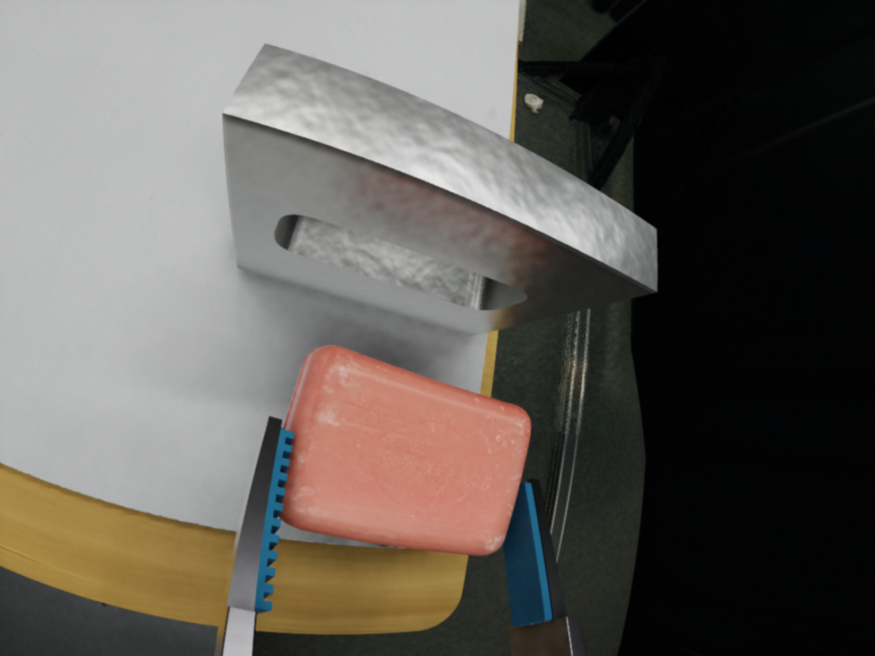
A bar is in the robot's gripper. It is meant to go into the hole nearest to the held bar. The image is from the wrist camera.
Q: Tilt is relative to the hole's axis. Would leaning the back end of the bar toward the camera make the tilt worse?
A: Yes
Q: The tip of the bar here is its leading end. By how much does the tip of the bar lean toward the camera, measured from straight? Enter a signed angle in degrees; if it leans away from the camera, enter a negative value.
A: -3.5°
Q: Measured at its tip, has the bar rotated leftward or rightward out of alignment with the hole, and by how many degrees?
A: Rightward, 3.5°
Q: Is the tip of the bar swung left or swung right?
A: It's swung right.
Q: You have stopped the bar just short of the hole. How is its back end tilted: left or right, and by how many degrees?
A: Left, 3.5°
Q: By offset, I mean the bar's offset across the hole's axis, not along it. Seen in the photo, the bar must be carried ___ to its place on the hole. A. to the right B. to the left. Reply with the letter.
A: B
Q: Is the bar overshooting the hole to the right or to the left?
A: right
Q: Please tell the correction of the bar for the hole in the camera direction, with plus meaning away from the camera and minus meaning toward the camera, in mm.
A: -12 mm
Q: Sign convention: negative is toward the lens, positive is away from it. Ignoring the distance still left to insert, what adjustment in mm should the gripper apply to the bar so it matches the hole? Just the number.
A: -12
